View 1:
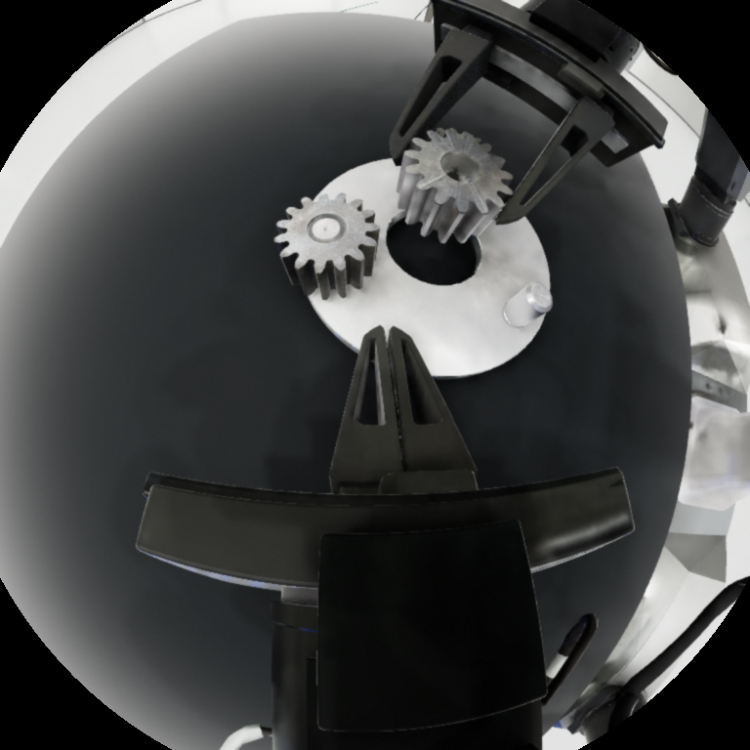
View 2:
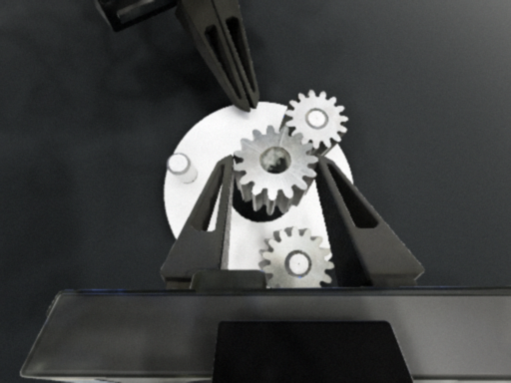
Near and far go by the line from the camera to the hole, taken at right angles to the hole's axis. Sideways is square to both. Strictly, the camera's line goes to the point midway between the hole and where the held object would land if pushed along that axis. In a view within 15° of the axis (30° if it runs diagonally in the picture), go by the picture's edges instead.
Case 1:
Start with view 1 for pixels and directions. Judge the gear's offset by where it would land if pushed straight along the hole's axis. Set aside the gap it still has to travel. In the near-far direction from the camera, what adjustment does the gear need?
Move it nearer the camera.

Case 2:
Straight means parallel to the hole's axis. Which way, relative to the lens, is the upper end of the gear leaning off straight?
Toward the lens

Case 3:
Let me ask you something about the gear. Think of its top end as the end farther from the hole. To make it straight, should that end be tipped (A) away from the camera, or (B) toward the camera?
A

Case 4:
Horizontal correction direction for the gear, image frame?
right
